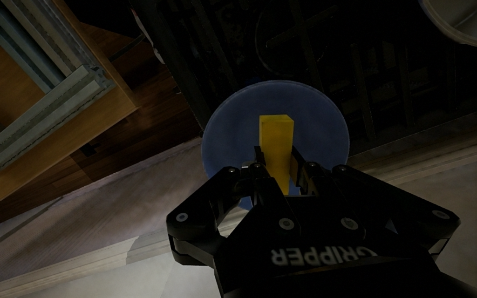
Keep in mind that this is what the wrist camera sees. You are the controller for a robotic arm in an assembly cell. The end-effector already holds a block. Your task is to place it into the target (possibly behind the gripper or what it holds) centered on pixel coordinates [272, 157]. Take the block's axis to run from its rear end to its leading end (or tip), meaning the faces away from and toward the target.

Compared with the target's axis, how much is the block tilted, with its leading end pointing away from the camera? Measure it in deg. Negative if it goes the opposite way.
1
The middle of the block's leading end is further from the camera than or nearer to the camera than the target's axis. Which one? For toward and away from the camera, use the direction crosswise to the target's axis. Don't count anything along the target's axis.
Nearer
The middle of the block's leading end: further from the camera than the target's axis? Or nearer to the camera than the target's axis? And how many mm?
Nearer, 15.0 mm
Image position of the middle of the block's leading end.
(271, 153)
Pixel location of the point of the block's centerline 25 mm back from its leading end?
(275, 164)
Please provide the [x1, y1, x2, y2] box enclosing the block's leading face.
[259, 114, 286, 187]
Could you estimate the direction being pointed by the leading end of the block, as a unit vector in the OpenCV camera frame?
[0.04, -0.37, 0.93]
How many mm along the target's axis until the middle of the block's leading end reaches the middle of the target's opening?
Unclear at this size: about 8 to 30 mm. A closer look would help.
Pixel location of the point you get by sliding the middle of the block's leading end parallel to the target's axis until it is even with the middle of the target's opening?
(269, 146)
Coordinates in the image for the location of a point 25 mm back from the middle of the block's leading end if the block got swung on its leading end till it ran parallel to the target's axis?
(275, 165)
